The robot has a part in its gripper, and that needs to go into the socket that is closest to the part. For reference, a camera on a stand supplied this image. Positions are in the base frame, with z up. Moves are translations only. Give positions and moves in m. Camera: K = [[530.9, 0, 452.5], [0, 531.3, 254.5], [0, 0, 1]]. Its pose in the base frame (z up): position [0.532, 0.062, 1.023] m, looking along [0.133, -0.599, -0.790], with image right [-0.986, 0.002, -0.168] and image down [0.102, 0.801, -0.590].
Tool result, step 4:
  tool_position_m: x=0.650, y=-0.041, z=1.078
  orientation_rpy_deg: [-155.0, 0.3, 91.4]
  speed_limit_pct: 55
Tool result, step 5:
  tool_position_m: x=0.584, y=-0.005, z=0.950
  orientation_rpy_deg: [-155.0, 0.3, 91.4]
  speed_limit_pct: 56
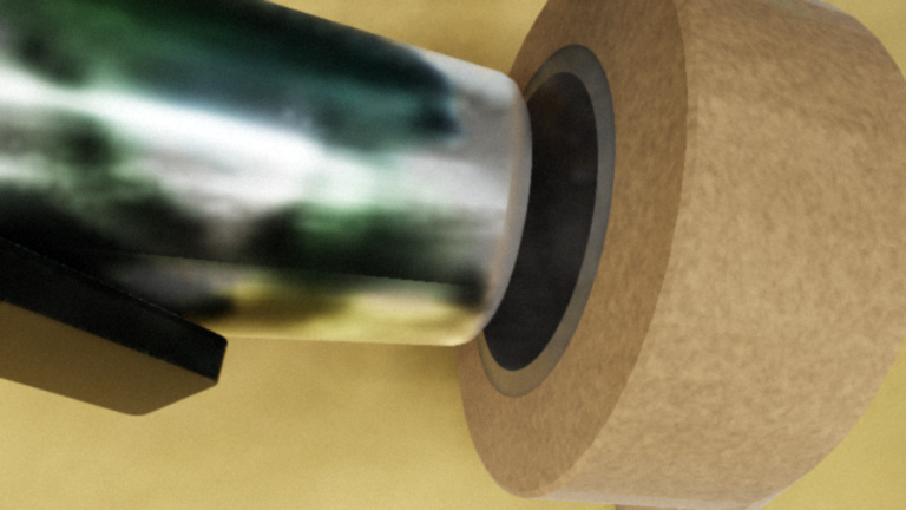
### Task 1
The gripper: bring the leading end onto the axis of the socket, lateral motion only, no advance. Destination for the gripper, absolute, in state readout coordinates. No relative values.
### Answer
x=0.584, y=-0.005, z=0.950
